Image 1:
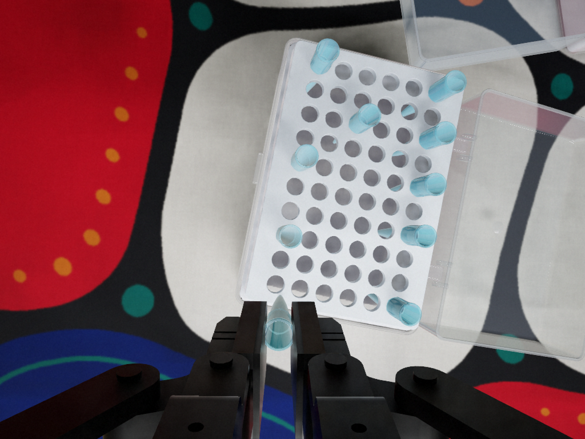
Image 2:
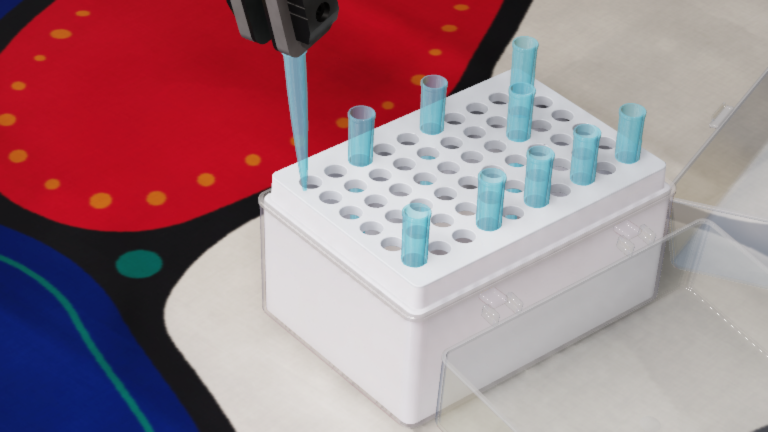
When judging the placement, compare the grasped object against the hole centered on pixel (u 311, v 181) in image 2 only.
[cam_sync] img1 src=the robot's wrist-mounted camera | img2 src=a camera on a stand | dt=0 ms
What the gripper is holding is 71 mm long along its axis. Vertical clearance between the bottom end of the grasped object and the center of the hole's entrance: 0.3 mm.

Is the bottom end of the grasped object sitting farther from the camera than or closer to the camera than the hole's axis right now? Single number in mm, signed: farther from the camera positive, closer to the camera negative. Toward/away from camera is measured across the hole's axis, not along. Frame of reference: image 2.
-5

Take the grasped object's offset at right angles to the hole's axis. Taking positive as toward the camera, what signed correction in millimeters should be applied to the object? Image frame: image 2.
-5 mm

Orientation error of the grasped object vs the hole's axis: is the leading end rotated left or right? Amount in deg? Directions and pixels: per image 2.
4.4° right

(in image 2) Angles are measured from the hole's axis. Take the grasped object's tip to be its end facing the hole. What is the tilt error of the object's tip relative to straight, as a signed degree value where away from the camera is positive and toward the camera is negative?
-3.5°

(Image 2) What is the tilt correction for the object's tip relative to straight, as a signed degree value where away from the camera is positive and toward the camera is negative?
+3.5°
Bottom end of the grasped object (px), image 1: (280, 296)
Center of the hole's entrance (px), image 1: (275, 284)
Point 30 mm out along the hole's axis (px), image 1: (282, 294)
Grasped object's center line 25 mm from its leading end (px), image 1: (279, 306)
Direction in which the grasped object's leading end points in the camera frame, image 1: [-0.02, 0.00, 1.00]
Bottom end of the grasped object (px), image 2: (304, 189)
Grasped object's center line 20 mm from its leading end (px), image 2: (300, 137)
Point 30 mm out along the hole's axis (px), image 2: (312, 106)
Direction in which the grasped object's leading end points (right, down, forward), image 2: [0.04, 0.84, 0.54]
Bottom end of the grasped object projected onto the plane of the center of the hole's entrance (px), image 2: (304, 190)
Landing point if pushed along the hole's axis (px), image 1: (280, 296)

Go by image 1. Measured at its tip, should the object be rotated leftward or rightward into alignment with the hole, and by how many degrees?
Leftward, 5.7°

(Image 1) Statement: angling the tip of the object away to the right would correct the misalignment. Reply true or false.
false
